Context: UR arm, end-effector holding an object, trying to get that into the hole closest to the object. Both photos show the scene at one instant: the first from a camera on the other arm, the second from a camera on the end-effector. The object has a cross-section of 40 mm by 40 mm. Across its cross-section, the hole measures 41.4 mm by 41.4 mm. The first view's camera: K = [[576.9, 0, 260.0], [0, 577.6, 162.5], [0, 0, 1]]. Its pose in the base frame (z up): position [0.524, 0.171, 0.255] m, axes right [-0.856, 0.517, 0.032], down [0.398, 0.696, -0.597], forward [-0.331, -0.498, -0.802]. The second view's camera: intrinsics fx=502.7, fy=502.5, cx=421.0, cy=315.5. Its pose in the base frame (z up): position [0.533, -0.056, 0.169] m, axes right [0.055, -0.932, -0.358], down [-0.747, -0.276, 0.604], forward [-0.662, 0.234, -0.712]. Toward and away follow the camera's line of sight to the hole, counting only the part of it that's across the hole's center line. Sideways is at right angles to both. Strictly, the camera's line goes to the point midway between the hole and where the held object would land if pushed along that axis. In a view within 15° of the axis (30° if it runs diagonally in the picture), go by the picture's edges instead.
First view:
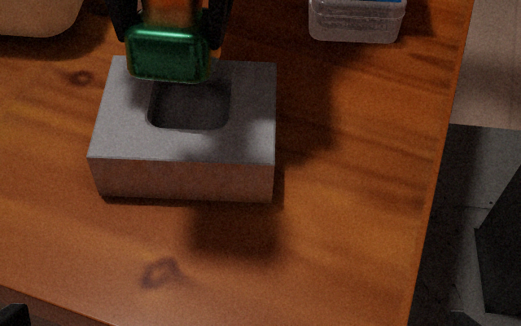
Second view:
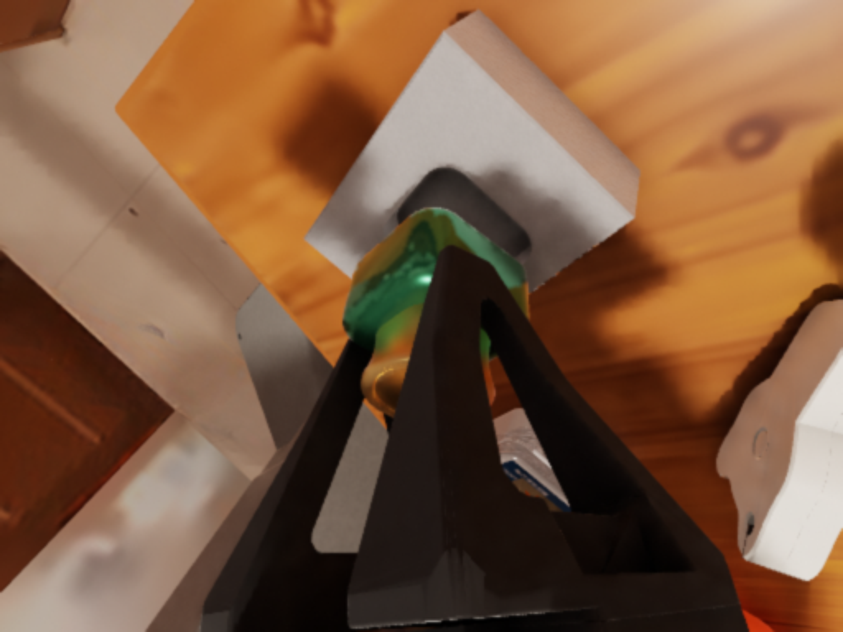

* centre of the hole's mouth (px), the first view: (190, 98)
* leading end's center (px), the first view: (175, 65)
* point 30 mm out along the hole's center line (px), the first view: (186, 55)
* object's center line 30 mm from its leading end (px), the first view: (172, 5)
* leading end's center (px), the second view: (439, 271)
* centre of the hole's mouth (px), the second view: (453, 242)
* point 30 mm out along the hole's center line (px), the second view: (420, 294)
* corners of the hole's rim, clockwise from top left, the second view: (443, 154), (544, 247), (461, 312), (373, 237)
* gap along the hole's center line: 23.4 mm
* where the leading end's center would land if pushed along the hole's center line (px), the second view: (463, 231)
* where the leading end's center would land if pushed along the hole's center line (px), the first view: (179, 98)
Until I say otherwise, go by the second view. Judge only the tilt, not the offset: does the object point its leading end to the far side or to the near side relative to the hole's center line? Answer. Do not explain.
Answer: near side
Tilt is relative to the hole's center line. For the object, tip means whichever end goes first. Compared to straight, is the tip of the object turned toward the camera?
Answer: Yes
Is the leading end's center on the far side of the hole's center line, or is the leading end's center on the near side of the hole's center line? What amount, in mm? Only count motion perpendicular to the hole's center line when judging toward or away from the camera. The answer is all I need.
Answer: near side, 5.5 mm
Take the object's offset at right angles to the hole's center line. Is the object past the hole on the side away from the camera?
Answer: No
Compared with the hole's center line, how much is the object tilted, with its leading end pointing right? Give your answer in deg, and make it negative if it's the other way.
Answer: -18
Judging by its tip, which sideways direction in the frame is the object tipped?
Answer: Left
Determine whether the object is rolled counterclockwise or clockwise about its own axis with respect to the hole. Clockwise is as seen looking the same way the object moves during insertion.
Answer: clockwise
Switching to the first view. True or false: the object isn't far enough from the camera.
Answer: False
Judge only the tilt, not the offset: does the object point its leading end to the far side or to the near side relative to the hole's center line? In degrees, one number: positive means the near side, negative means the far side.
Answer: 18
